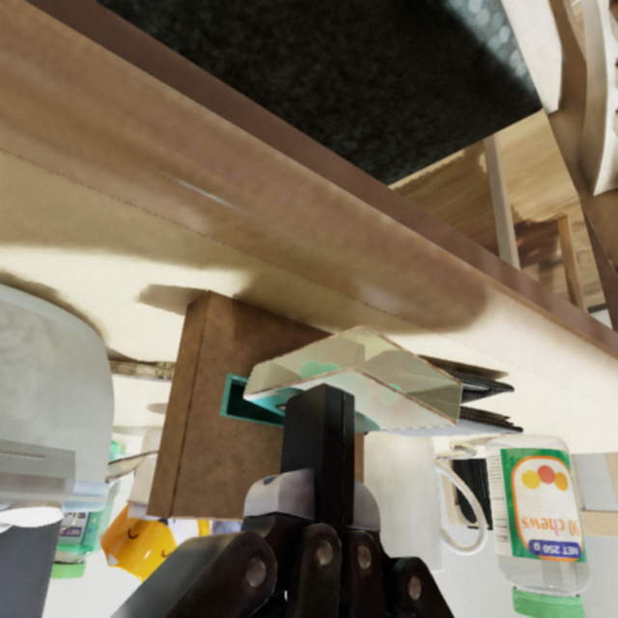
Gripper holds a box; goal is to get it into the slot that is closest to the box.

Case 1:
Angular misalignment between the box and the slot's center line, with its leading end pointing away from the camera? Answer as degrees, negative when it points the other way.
5.7
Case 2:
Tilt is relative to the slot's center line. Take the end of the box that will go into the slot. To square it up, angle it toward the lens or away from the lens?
Toward the lens
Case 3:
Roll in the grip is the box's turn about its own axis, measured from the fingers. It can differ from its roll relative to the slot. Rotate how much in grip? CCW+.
+6.5°
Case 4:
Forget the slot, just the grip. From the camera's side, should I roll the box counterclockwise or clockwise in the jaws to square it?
counterclockwise
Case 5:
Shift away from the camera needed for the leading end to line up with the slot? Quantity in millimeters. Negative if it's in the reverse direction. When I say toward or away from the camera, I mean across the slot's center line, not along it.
-5
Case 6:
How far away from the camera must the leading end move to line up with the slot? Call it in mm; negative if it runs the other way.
-5
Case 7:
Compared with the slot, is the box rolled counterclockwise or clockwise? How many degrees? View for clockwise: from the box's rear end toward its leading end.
11.9° clockwise
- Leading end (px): x=291, y=400
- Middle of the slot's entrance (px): x=275, y=404
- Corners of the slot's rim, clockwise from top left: x=231, y=375, x=317, y=396, x=315, y=431, x=225, y=414
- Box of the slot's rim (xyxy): [225, 375, 317, 431]
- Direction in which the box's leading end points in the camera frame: [-0.54, 0.28, 0.79]
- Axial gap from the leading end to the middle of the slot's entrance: 5 mm
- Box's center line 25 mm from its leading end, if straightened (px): x=330, y=391
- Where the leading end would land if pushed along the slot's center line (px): x=283, y=402
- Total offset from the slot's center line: 5 mm
